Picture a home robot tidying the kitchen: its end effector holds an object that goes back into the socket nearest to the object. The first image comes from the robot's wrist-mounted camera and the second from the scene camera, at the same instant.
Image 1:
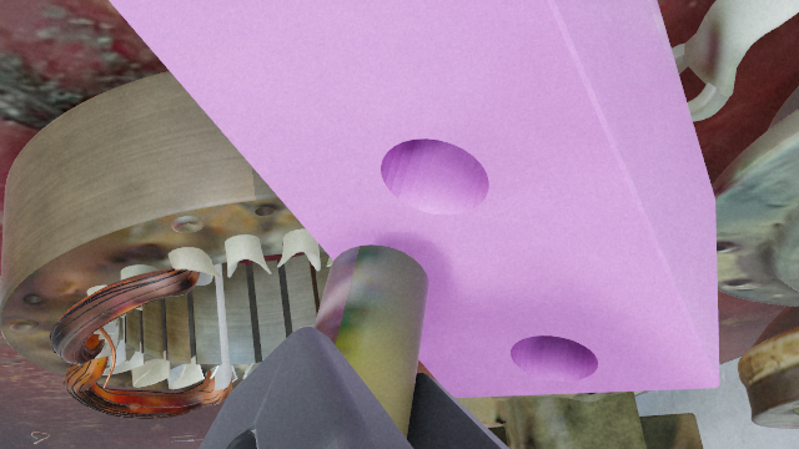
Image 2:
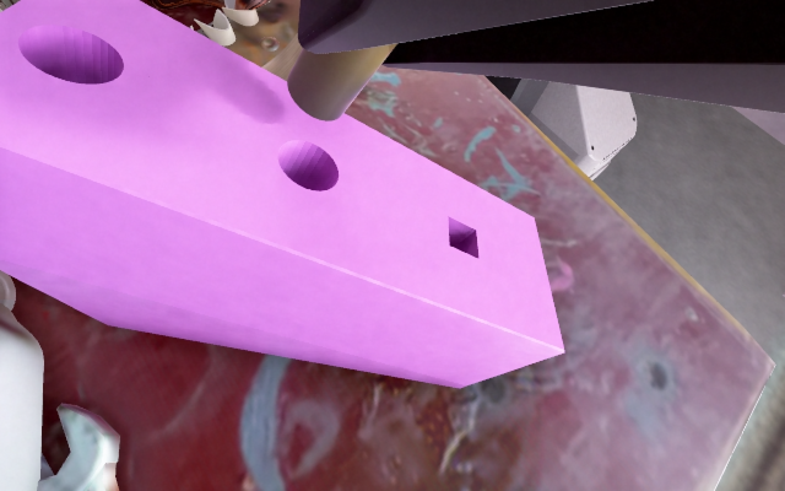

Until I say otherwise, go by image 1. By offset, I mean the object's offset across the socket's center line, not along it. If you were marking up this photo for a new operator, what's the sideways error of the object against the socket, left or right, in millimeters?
Left, 3.3 mm

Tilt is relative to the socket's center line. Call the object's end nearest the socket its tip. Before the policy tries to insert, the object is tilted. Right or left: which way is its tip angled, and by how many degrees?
Left, 3.7 degrees

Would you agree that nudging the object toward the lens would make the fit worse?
No

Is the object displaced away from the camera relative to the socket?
Yes

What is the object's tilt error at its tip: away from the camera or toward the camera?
The tip is off by 8.2° away from the camera.
